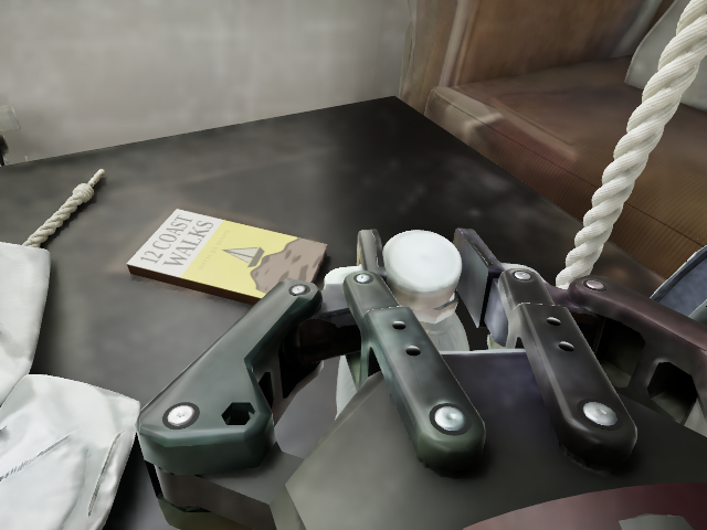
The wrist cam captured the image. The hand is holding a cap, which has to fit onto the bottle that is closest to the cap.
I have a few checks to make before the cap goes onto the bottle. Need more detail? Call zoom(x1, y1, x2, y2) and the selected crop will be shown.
zoom(360, 210, 510, 360)
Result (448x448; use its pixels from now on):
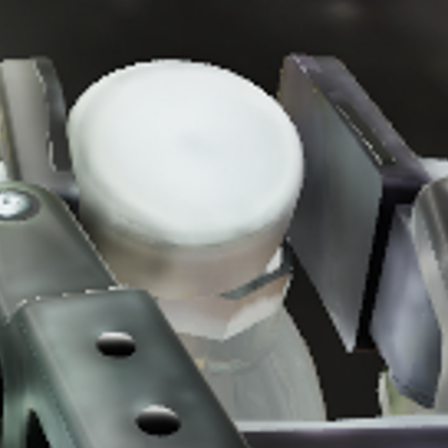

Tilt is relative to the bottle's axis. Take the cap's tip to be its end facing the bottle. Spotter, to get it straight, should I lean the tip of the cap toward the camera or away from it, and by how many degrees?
Toward the camera, 9°

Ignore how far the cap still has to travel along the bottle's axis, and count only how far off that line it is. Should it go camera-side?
No.

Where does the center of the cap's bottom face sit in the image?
[170, 202]

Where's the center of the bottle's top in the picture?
[206, 227]

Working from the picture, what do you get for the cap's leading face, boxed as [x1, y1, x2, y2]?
[56, 114, 287, 300]

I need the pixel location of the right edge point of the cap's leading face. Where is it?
[285, 233]

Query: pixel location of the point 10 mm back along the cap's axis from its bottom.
[181, 153]

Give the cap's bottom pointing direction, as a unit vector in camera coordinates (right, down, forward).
[-0.01, 0.62, 0.79]

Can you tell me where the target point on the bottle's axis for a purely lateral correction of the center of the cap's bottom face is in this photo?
[213, 203]
